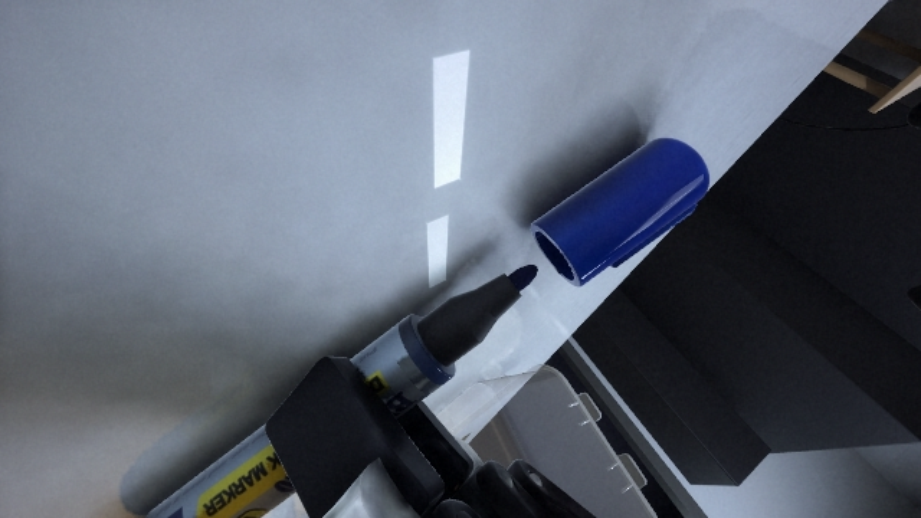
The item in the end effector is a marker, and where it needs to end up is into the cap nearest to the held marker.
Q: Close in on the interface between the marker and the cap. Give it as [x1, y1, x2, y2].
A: [390, 170, 570, 350]
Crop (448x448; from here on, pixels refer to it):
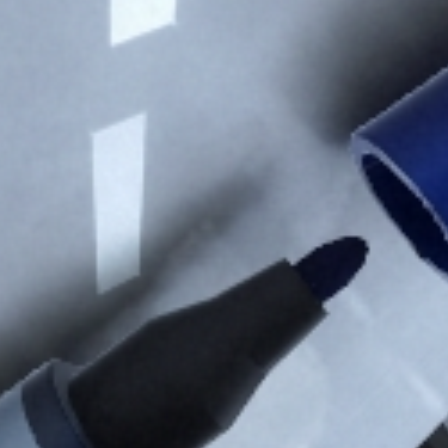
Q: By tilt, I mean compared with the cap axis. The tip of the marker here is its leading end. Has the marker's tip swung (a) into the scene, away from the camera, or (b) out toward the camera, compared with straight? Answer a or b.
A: b
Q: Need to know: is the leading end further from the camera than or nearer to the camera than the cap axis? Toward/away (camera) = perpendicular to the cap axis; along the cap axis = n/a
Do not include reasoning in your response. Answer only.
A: Further
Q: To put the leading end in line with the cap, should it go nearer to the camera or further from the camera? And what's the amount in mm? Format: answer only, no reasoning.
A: 3.1 mm nearer
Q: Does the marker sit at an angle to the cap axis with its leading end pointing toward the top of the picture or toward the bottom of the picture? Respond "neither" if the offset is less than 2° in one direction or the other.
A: neither
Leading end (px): [366, 240]
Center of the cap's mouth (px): [408, 214]
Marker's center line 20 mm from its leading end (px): [198, 366]
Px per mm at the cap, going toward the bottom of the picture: 11.2
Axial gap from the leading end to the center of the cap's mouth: 3.9 mm
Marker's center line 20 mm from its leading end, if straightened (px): [193, 363]
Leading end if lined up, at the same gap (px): [372, 239]
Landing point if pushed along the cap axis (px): [400, 216]
